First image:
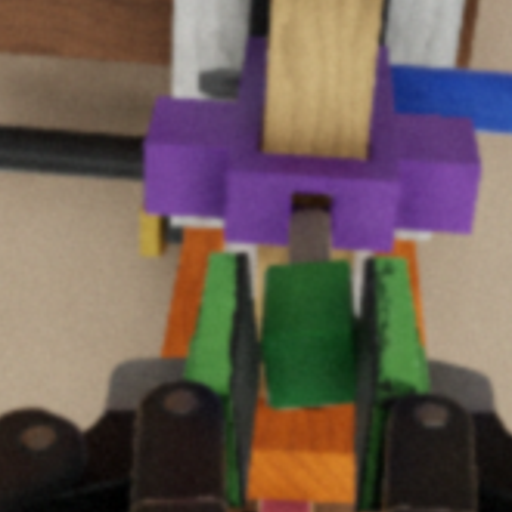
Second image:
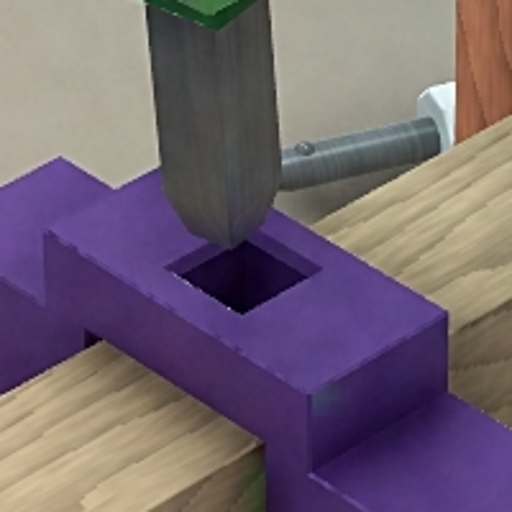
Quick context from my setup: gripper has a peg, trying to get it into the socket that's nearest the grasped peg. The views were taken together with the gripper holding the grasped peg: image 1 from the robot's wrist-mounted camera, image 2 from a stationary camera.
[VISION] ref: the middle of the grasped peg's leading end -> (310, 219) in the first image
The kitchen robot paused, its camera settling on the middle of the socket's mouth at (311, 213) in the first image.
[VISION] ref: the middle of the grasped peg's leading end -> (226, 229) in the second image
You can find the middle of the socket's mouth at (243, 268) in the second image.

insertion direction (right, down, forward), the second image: [-0.02, 0.82, 0.58]
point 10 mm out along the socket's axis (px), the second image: (242, 178)
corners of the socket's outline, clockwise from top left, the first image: (290, 193), (334, 196), (331, 232), (287, 230)
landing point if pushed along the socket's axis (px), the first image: (311, 204)
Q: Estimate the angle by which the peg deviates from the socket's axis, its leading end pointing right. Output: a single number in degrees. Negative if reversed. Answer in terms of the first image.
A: -1
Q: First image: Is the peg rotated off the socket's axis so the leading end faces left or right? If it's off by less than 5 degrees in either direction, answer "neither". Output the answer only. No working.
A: neither
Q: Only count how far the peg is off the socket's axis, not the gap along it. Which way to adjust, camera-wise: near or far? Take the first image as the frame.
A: Far.
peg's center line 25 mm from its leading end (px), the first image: (311, 285)
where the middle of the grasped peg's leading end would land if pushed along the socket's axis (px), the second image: (227, 278)
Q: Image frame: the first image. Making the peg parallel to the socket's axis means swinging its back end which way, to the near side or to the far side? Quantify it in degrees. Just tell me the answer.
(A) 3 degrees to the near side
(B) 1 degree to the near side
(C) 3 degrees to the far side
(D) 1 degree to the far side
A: C
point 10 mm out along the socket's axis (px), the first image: (310, 239)
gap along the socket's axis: 5.5 mm
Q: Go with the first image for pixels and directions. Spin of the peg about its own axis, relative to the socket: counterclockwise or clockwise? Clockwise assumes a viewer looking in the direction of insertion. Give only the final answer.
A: counterclockwise
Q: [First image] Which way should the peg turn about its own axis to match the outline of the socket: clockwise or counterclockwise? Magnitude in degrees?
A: 9 degrees clockwise
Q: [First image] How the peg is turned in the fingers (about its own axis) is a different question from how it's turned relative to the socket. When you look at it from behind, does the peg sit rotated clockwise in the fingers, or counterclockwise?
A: counterclockwise
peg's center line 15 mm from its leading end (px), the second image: (215, 94)
